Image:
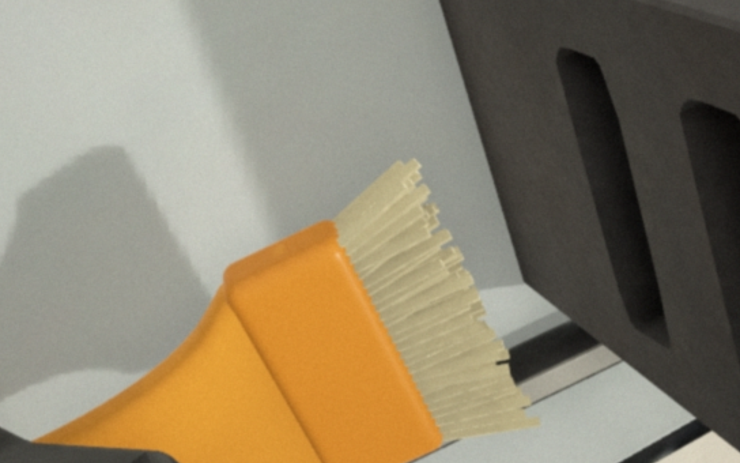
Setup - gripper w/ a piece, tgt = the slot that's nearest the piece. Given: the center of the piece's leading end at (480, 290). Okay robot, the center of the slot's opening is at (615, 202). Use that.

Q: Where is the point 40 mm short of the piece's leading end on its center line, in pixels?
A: (173, 432)

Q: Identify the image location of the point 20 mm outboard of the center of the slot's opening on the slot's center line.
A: (469, 273)

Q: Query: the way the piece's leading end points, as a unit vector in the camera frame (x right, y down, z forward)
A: [0.90, -0.43, -0.10]

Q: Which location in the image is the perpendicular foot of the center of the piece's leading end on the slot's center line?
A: (468, 273)

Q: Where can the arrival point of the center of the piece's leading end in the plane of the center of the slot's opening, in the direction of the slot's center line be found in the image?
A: (629, 218)

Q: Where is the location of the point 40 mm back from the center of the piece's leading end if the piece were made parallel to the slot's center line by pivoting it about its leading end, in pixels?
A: (164, 444)

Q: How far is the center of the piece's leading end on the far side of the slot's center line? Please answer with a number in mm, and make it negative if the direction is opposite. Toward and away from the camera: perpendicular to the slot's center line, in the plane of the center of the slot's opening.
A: -1.6

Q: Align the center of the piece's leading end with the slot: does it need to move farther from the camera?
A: Yes

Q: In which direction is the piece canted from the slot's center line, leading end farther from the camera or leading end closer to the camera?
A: Closer

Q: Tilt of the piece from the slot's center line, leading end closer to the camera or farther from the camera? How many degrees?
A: Closer, 15°
